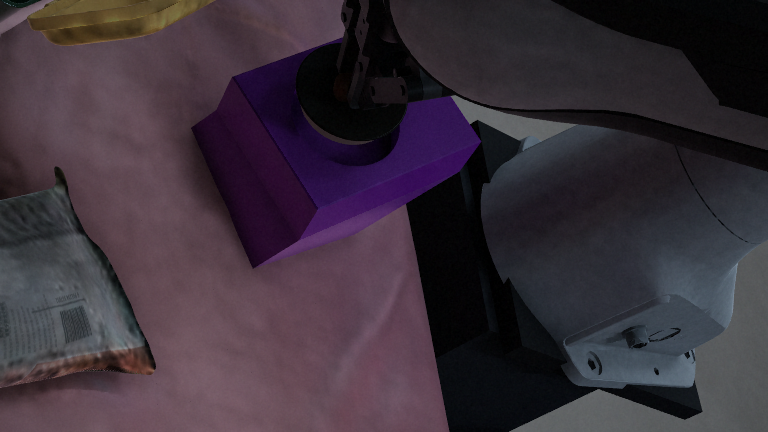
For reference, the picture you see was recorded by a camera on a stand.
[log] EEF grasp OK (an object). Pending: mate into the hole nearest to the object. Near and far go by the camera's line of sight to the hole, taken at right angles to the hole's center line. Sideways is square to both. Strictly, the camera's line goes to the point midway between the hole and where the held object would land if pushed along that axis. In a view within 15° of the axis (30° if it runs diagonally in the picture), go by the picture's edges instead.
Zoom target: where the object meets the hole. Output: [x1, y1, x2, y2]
[230, 30, 470, 270]
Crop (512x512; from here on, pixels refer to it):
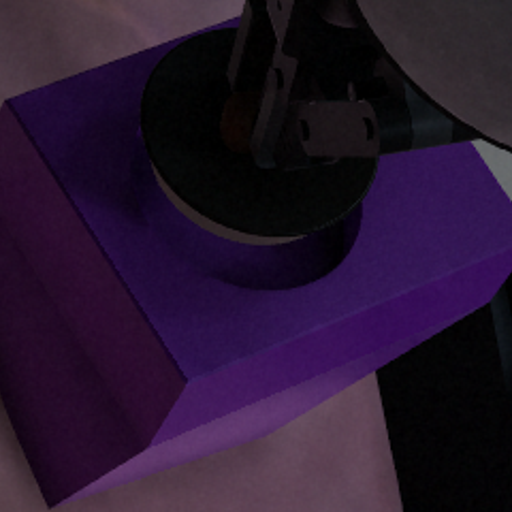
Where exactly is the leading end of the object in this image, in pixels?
(247, 159)
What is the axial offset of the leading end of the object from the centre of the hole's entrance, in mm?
13
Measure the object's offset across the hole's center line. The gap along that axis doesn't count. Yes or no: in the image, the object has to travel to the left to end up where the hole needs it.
No
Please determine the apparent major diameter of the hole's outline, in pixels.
244
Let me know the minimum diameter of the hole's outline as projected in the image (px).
192
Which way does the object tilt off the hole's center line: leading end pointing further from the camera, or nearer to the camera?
Further
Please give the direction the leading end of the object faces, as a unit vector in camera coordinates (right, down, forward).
[-0.27, 0.48, 0.84]
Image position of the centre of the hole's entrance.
(247, 185)
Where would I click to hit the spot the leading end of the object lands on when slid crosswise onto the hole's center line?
(263, 158)
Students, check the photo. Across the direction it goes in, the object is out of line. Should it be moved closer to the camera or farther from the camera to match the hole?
Farther
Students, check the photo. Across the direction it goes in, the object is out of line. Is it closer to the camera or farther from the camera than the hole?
Closer
